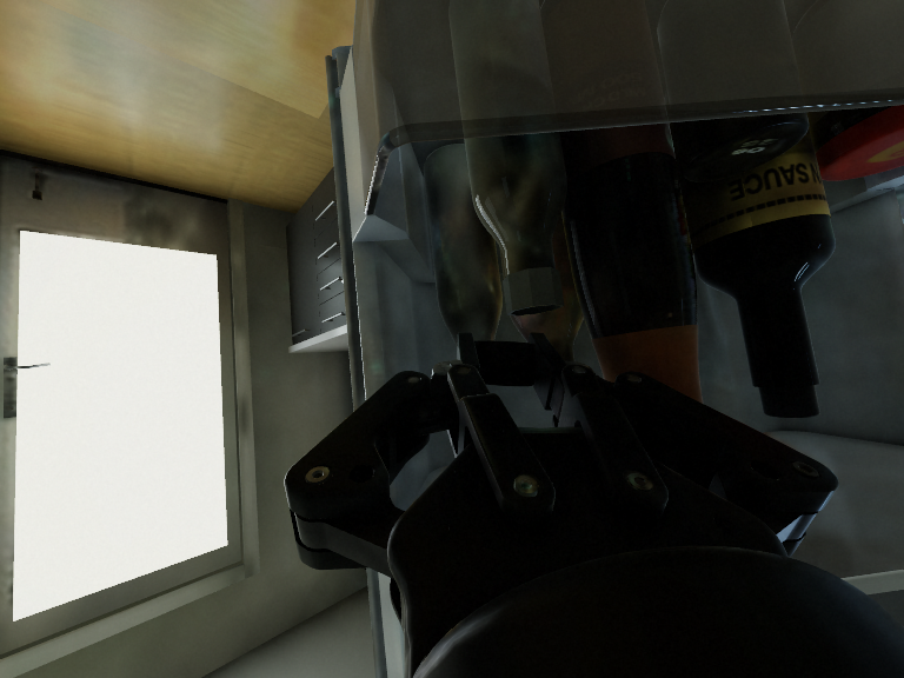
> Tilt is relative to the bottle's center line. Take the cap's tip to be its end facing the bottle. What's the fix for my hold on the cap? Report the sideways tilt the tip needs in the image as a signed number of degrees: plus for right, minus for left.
-10°

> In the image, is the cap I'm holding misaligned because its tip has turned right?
Yes

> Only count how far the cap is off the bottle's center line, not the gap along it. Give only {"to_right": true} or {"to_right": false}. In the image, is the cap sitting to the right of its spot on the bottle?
{"to_right": false}

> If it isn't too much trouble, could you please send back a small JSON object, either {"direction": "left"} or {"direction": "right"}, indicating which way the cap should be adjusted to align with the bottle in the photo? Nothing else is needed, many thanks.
{"direction": "right"}

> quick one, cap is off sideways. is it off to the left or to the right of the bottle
to the left
